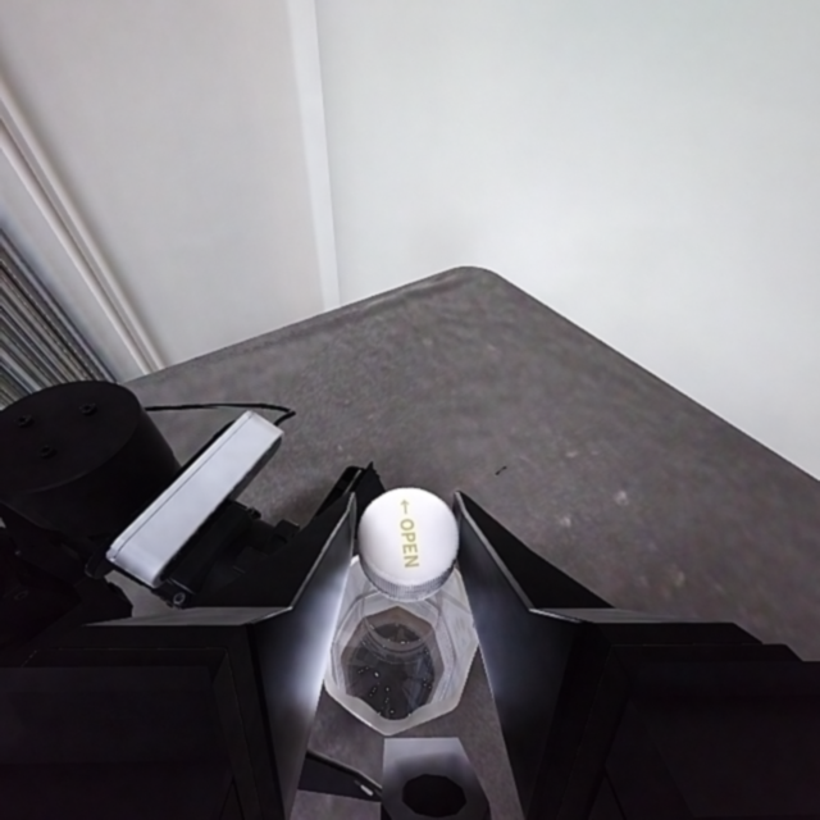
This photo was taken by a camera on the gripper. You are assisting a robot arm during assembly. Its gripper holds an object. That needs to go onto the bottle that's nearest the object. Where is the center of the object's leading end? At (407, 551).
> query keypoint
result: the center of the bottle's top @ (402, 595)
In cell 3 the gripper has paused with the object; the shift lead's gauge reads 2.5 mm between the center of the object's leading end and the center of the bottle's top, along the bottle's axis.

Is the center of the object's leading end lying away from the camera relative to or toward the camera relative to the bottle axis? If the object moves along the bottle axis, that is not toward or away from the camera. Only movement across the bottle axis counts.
Away

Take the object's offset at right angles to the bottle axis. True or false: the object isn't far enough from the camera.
False

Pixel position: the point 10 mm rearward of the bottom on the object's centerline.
(408, 538)

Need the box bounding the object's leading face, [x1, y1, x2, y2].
[359, 508, 453, 602]

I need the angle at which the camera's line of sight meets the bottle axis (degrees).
14 degrees

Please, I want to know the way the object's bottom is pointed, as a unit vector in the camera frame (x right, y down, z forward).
[-0.04, 0.66, 0.75]

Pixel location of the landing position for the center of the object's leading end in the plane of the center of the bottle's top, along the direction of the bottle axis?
(406, 554)

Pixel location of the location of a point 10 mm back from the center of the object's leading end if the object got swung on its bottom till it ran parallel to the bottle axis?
(408, 539)

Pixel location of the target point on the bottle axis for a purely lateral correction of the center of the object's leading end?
(403, 593)
